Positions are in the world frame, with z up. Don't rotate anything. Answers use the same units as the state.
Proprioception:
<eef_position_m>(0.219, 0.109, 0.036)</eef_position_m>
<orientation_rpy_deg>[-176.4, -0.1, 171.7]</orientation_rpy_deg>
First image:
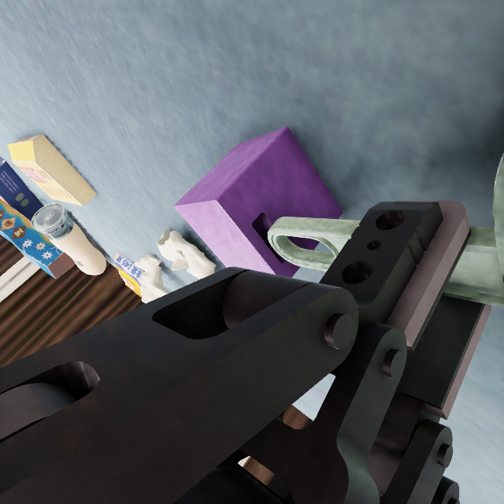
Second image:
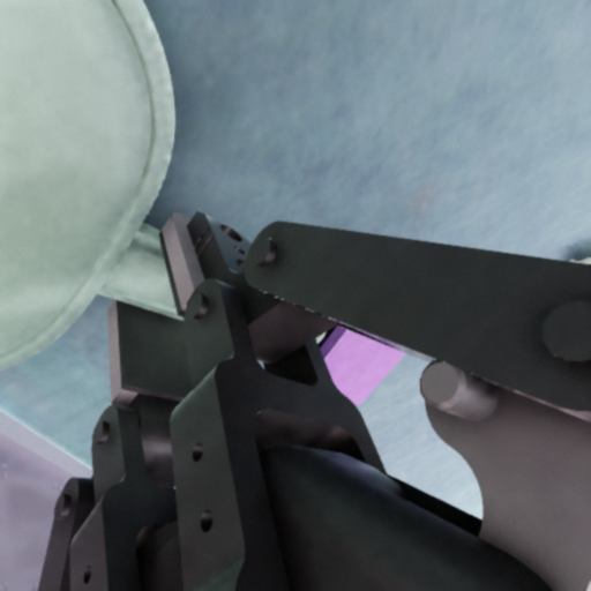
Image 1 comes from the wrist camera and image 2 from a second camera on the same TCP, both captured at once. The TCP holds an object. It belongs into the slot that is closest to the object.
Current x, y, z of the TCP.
(0.219, 0.109, 0.036)
